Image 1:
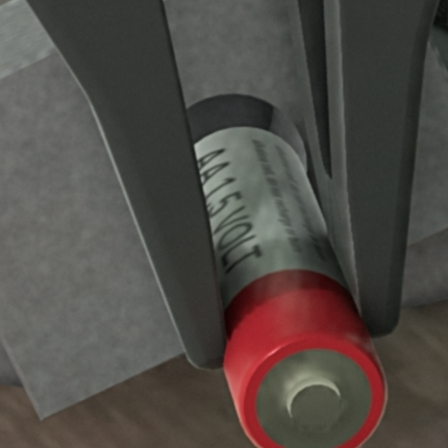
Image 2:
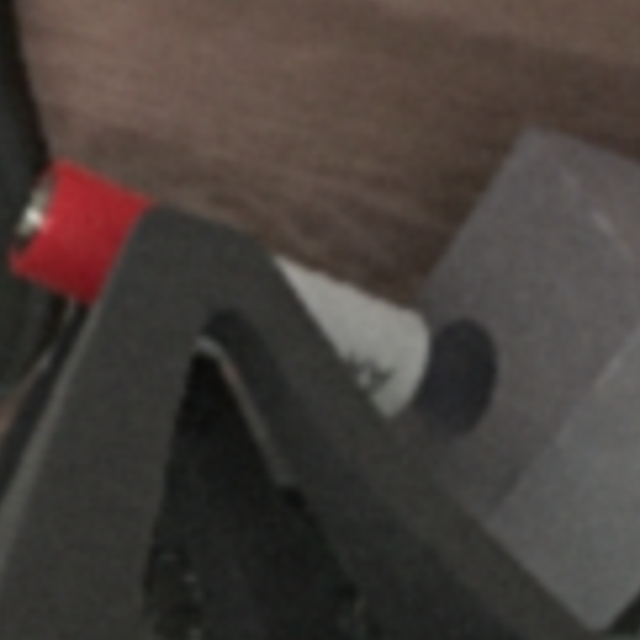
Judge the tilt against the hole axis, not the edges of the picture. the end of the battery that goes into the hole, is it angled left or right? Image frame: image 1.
left
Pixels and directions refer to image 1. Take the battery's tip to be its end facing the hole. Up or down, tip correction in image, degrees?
Down 11°
